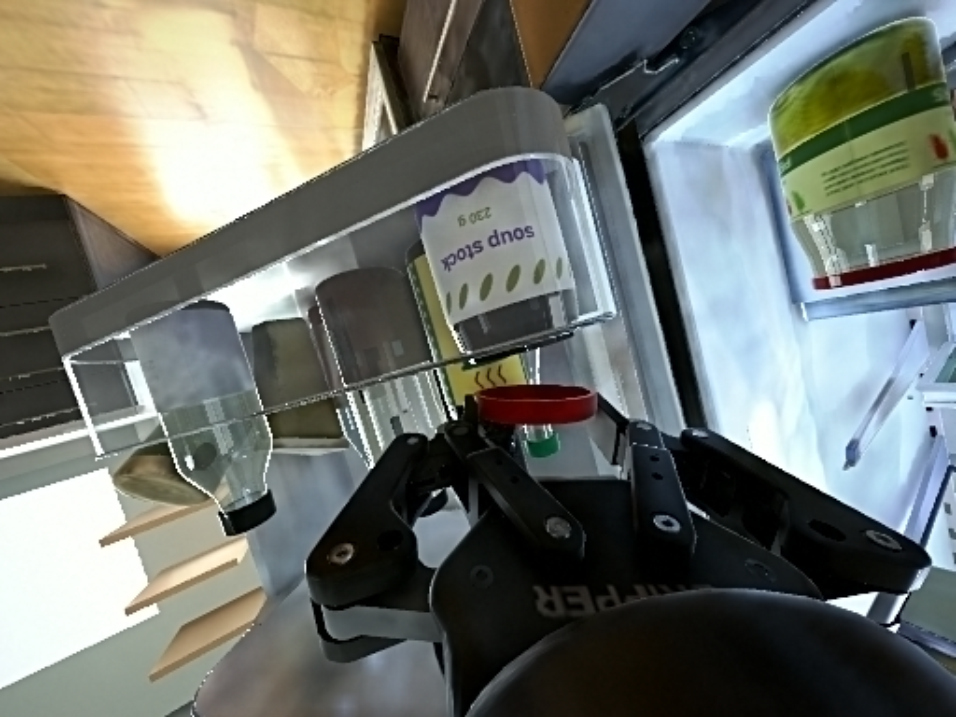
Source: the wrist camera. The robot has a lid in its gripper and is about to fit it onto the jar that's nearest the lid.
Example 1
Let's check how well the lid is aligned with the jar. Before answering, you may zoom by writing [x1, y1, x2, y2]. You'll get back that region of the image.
[450, 300, 650, 500]
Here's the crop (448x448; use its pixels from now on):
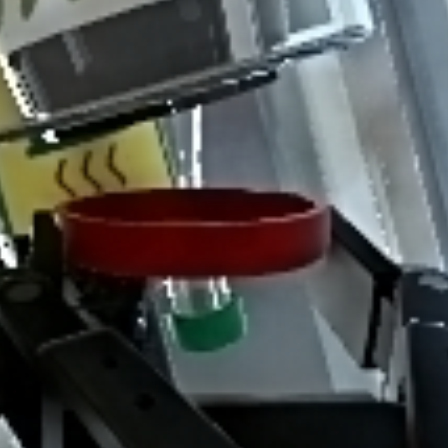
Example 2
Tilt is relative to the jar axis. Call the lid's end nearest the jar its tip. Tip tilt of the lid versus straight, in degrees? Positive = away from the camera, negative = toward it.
+4°
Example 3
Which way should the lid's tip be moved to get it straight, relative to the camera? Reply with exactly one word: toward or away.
toward
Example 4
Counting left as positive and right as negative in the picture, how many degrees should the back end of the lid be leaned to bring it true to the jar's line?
-13°
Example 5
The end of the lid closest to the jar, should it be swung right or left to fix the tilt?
It should be swung left.
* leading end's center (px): [185, 203]
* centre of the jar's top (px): [160, 109]
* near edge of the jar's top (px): [163, 118]
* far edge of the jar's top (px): [159, 102]
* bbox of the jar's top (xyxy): [47, 77, 280, 141]
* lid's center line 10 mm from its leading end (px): [186, 244]
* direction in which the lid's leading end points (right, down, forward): [-0.03, -1.00, -0.02]
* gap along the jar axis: 23.5 mm
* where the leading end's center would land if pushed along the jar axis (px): [160, 109]
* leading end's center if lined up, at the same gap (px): [185, 202]
